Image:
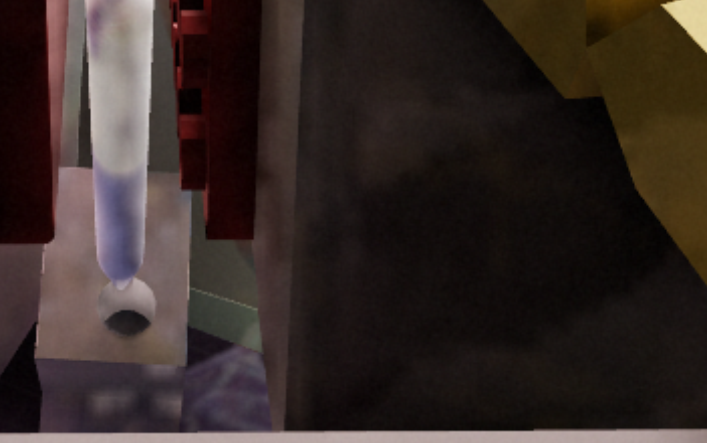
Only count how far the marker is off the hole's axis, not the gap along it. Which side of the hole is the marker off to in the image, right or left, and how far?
Left, 0.8 mm
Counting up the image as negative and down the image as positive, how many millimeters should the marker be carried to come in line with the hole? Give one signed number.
-4.9 mm
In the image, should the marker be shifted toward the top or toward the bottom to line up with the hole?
Toward the top
